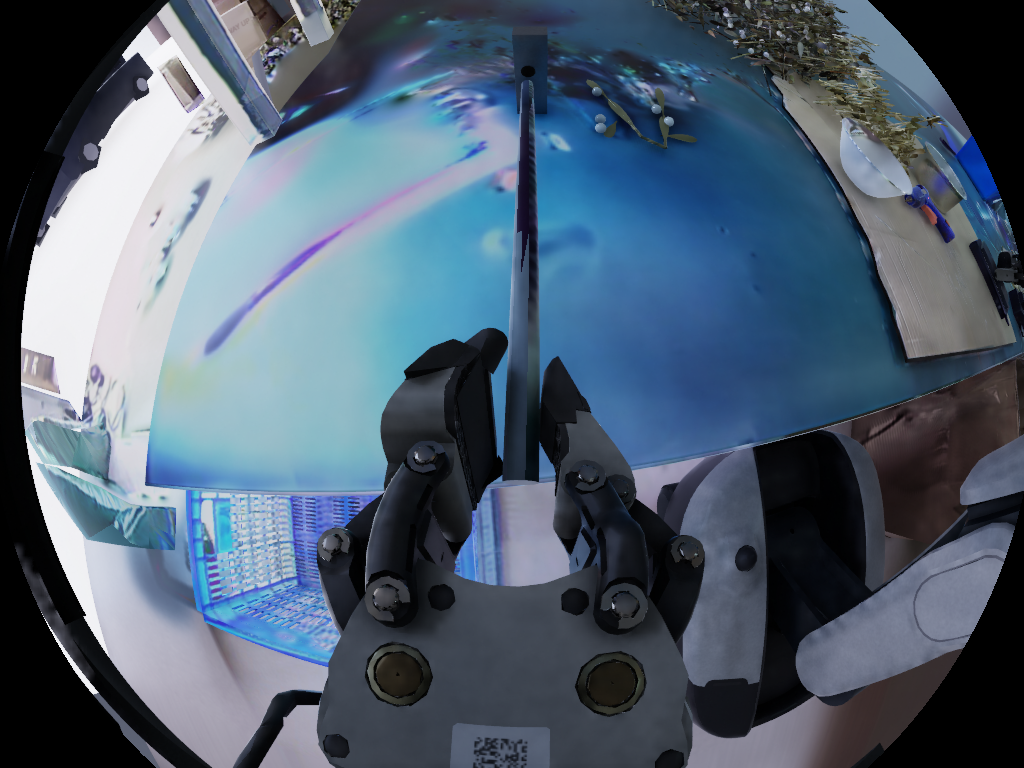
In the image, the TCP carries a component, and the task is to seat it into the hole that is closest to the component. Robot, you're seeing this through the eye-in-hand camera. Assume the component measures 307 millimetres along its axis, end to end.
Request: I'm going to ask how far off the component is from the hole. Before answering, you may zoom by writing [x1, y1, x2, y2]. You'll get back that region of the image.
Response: [490, 30, 590, 130]
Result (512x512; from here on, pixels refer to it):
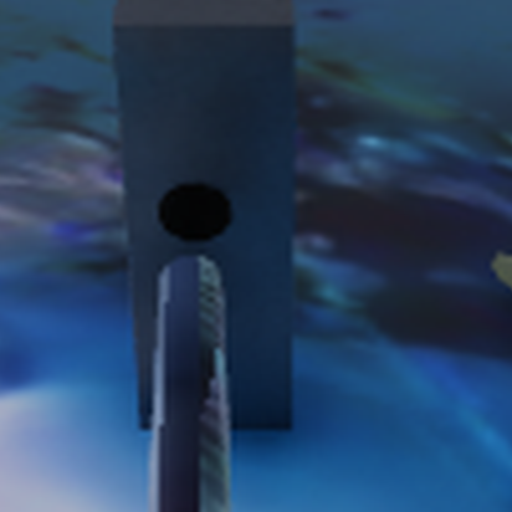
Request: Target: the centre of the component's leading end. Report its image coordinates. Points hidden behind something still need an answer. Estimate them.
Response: (191, 282)
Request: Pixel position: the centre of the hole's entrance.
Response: (195, 212)
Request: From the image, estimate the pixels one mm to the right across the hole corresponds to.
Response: 6.0
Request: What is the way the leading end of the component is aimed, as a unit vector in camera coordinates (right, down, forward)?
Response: [0.03, -0.92, 0.40]
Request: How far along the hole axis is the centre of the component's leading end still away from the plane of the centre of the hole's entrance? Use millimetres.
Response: 14 mm
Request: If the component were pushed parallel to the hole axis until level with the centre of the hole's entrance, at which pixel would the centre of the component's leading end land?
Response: (193, 247)
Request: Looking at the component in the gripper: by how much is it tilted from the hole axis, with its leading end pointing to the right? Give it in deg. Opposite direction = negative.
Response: -1
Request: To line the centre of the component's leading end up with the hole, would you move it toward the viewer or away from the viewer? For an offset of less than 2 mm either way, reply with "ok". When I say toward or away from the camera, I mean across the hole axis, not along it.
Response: toward
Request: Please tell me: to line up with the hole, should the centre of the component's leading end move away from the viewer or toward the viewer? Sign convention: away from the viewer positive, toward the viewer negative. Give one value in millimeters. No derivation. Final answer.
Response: -8
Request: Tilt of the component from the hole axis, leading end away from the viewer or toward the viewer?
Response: away
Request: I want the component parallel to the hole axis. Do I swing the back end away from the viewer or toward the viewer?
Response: away
